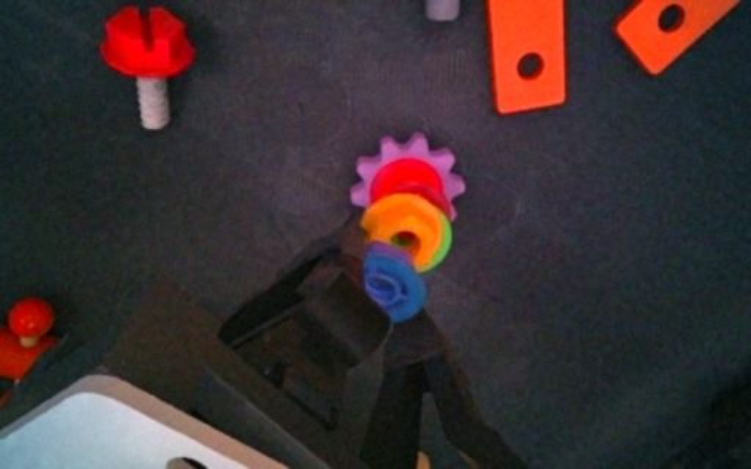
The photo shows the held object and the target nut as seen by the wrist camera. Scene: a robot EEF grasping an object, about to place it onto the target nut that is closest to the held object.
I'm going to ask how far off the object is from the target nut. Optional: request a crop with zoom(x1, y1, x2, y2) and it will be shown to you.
zoom(280, 160, 470, 350)
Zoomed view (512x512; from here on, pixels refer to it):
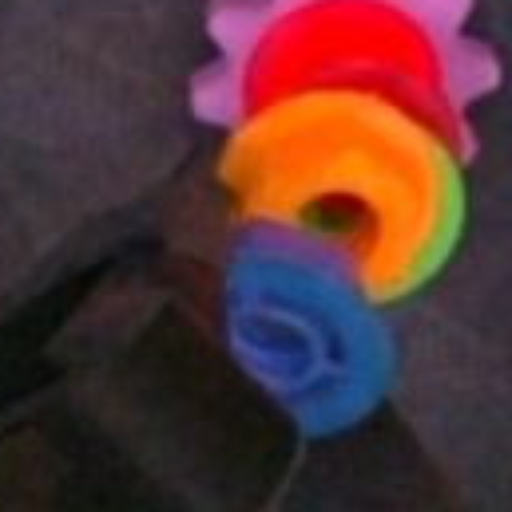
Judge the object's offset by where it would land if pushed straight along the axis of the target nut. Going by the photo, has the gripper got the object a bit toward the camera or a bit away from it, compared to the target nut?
A bit away from the camera, 1.9 mm.
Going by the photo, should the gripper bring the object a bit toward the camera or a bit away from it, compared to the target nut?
A bit toward the camera, 1.9 mm.
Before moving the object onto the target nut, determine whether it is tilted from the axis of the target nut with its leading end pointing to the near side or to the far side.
Near side
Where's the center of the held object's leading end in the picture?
(279, 290)
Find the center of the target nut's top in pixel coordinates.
(336, 233)
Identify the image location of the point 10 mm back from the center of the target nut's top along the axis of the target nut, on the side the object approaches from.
(344, 267)
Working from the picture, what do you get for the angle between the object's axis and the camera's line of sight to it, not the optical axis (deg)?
43
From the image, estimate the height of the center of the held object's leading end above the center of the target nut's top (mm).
9.4
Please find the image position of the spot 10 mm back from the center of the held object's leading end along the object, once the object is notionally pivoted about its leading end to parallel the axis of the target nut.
(285, 328)
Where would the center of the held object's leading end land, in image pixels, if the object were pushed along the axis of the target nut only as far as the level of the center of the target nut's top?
(274, 256)
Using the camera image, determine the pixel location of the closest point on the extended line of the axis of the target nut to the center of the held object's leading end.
(343, 265)
